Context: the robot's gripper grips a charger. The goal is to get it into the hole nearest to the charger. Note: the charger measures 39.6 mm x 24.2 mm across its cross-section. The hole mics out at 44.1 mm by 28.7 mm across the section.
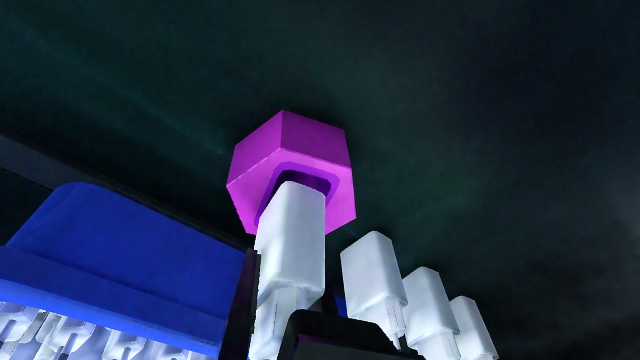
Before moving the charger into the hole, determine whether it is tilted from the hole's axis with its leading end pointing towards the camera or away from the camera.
towards
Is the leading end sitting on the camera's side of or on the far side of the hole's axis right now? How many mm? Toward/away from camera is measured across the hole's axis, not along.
0.1 mm to the camera's side
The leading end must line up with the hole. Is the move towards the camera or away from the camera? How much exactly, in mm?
0.1 mm away
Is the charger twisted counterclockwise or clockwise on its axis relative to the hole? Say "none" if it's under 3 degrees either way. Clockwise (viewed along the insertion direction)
clockwise
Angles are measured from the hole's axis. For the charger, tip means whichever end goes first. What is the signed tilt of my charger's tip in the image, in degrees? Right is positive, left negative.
4°
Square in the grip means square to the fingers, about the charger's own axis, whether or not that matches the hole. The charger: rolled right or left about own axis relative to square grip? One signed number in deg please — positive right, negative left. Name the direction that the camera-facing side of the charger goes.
+8
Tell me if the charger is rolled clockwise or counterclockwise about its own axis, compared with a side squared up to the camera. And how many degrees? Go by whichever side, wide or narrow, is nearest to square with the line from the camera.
21 degrees clockwise
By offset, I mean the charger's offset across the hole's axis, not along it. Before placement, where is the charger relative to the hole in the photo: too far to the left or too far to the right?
It's too far to the left.
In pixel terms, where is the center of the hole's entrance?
(294, 203)
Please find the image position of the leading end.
(291, 208)
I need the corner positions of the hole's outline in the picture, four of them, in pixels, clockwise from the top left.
(282, 166), (335, 181), (305, 234), (258, 223)
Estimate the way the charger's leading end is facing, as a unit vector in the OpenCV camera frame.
[0.02, -0.69, 0.72]
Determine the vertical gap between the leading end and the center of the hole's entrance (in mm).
3.6
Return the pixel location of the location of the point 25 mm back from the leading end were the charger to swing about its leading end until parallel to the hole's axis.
(290, 245)
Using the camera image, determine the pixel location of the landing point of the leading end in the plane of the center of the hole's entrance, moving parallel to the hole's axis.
(291, 203)
